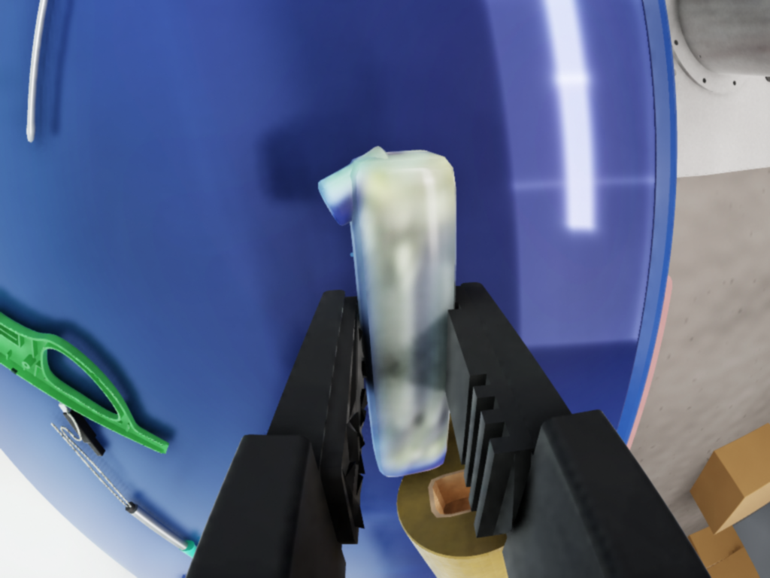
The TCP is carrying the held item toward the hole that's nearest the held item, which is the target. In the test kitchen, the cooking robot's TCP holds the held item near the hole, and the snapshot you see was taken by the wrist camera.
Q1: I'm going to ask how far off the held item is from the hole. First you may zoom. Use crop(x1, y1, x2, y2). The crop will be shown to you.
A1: crop(250, 230, 590, 570)
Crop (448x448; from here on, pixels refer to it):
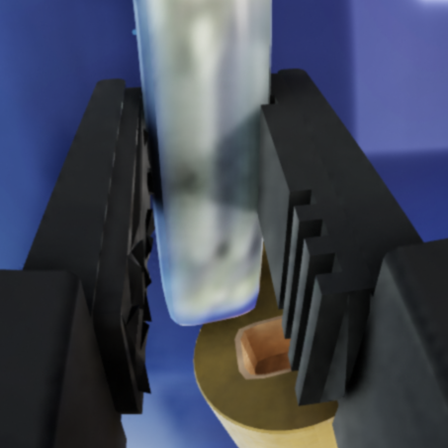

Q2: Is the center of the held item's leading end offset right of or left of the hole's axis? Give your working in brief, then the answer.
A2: Leading end at (210, 306), hole at (288, 341)
Gap along the axis ≈ 8.7 mm
Pushed straight in, it lands at (224, 333)
Its miss has a component of 56.2 px left
Scale that way ≈ 5.94 px/mm
Offset = 56.2 / 5.94 = 9.5 mm
Answer: Left

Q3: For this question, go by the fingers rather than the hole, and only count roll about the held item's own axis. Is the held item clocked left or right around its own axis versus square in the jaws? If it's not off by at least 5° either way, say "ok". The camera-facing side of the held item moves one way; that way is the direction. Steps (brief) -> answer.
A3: Across its leading end, its midline runs from (171, 313) to (249, 298)
Square in the fingers, that would run from (170, 308) to (250, 302)
So it's rolled about 9° right
Answer: Right

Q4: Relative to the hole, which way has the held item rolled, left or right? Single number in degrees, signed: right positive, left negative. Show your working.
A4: Across its leading end, its midline runs from (171, 313) to (249, 298)
Matched to the hole, that would run from (170, 308) to (250, 302)
So it's rolled about 9° right
Answer: 9

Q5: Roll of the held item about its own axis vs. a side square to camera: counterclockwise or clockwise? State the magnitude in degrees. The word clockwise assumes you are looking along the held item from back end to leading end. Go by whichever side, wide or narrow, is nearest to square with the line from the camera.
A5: 12° counterclockwise

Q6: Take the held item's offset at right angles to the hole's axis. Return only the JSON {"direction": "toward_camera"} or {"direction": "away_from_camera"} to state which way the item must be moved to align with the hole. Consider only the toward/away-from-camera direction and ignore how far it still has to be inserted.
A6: {"direction": "toward_camera"}

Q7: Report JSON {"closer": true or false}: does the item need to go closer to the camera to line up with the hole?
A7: {"closer": true}

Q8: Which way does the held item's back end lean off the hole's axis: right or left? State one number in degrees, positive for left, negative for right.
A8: -15

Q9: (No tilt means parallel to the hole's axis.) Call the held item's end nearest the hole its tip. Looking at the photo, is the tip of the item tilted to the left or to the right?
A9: To the left.
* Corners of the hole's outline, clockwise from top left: (238, 329), (326, 305), (341, 353), (246, 378)
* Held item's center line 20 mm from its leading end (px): (207, 214)
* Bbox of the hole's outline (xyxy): [238, 305, 341, 378]
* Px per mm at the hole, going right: 6.1
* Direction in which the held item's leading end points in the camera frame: [0.06, 0.90, 0.44]
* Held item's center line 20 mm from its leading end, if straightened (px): (171, 223)
